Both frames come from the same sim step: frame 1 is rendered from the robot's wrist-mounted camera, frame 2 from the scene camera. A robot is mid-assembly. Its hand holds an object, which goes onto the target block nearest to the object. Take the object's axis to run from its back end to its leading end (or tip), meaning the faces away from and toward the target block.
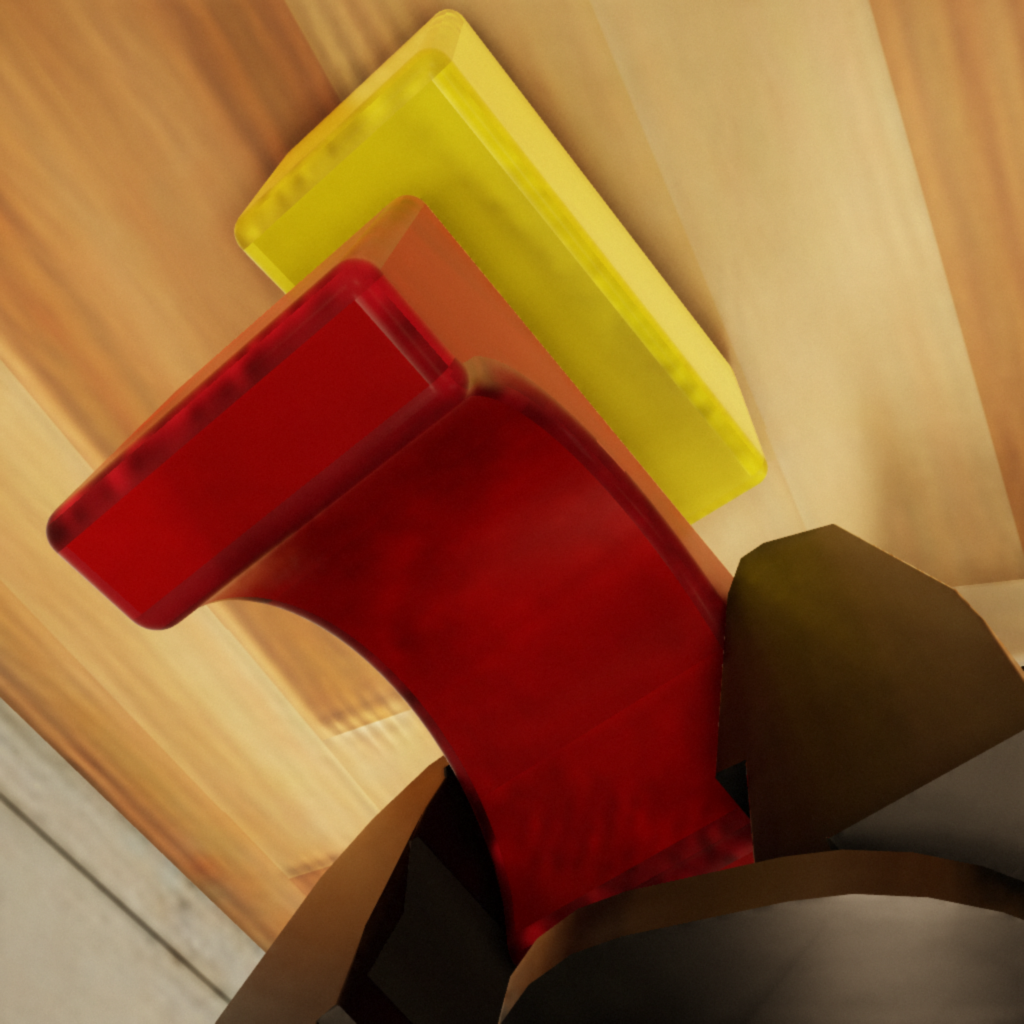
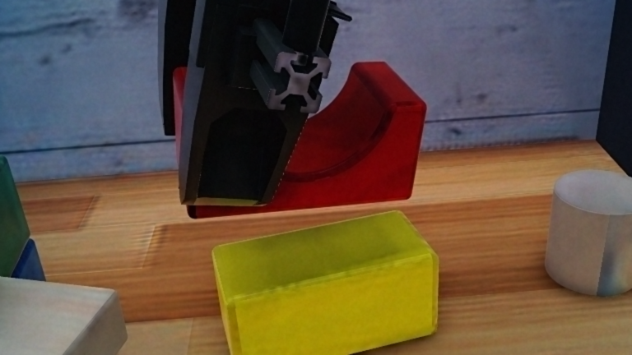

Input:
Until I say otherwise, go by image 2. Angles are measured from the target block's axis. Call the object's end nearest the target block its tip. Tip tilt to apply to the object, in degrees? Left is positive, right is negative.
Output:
-8°
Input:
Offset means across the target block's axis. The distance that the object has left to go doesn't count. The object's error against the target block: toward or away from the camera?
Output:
Away
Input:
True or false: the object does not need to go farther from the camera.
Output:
True
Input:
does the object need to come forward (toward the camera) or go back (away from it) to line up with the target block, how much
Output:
forward, 4.1 mm
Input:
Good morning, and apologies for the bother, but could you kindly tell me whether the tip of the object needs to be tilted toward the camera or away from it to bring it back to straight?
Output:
Toward
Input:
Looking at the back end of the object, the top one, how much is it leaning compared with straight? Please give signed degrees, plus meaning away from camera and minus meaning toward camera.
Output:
-4°
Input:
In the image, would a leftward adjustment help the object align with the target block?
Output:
No
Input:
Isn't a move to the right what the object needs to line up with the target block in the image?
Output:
Yes
